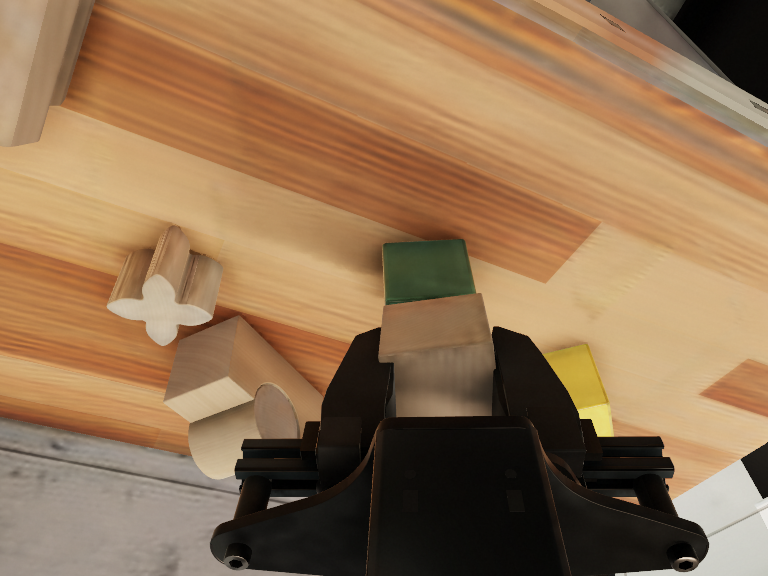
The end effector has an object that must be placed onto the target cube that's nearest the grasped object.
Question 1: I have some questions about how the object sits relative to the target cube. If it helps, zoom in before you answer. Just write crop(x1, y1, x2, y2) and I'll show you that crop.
crop(300, 210, 560, 470)
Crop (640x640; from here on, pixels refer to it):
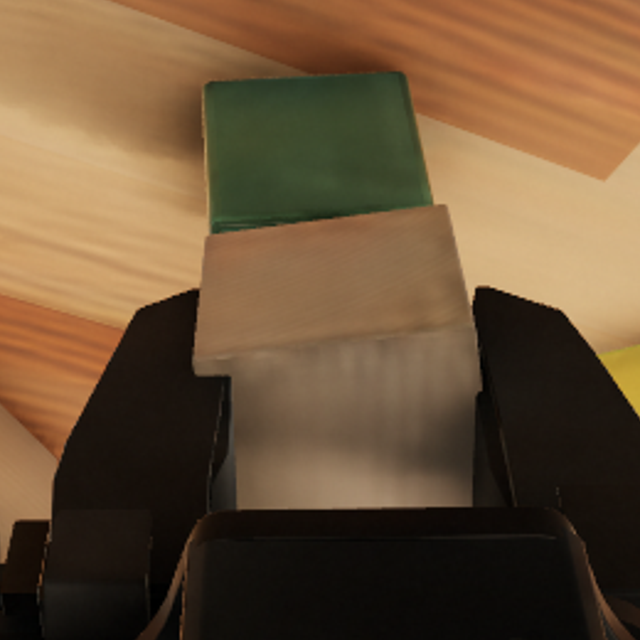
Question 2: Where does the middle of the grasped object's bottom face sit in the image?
(340, 319)
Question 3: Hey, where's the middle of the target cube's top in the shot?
(321, 294)
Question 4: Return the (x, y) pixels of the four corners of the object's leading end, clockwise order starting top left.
(204, 232), (447, 200), (470, 402), (241, 428)
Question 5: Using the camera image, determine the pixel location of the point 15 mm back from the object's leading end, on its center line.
(344, 383)
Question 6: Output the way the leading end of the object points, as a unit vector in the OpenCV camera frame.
[0.05, -0.42, 0.91]
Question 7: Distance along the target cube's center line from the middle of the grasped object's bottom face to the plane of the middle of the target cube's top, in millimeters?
8.8 mm
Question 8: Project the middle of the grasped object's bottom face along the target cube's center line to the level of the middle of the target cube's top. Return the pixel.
(333, 268)
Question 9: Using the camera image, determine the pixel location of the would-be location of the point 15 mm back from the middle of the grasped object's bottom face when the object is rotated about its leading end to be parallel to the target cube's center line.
(353, 414)
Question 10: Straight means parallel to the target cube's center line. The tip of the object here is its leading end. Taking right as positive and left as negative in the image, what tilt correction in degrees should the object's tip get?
-2°
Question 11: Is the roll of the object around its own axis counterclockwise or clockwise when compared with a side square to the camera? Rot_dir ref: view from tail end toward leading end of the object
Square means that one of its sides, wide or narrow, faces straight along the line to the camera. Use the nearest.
Counterclockwise
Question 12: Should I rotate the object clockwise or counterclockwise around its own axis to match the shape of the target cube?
Clockwise
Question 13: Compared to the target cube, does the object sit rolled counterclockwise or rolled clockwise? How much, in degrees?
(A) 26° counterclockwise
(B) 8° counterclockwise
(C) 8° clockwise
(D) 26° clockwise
B
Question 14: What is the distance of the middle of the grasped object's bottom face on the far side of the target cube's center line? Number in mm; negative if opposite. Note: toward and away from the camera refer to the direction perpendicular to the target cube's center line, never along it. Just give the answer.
-4.8
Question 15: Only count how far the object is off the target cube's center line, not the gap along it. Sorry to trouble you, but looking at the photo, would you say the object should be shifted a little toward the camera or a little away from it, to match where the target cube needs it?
away
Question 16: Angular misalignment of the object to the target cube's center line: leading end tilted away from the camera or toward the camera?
Away
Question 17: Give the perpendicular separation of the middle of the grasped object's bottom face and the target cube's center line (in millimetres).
5.2
